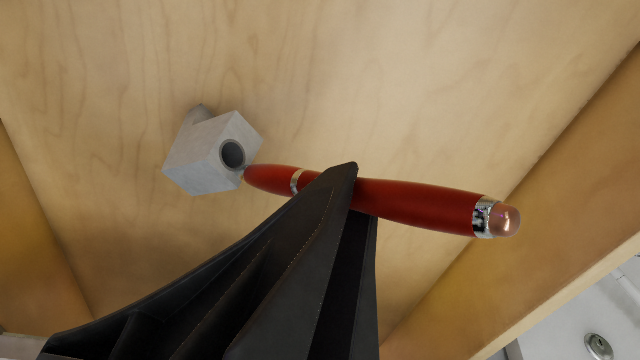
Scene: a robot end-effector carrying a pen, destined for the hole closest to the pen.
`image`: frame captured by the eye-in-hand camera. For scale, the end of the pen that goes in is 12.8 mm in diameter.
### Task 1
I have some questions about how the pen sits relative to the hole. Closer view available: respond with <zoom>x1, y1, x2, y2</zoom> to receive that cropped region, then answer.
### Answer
<zoom>220, 110, 330, 220</zoom>
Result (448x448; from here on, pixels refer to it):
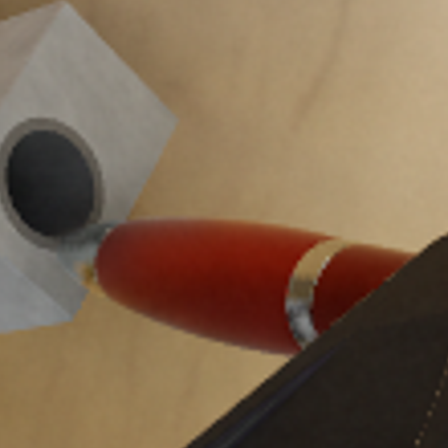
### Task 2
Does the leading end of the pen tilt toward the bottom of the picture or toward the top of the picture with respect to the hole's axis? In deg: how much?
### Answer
up, 10.3°
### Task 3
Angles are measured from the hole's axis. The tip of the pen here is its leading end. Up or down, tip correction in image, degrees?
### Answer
Down 10.3°
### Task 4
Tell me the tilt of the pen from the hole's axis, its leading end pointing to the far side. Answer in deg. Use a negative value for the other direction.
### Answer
13.0
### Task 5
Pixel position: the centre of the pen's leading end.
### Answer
[69, 251]
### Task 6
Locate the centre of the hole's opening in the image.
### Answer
[51, 184]
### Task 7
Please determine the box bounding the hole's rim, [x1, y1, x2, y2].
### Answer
[5, 129, 94, 238]
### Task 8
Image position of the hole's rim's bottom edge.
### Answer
[64, 238]
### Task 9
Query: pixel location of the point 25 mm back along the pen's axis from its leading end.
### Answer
[180, 272]
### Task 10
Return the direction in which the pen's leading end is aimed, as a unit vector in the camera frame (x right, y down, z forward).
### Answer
[-0.65, -0.11, 0.76]
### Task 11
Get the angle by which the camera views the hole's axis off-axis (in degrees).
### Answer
39.7°
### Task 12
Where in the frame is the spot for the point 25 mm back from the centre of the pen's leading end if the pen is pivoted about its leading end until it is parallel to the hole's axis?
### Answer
[212, 222]
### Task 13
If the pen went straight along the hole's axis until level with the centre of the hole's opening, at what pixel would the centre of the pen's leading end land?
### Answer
[56, 254]
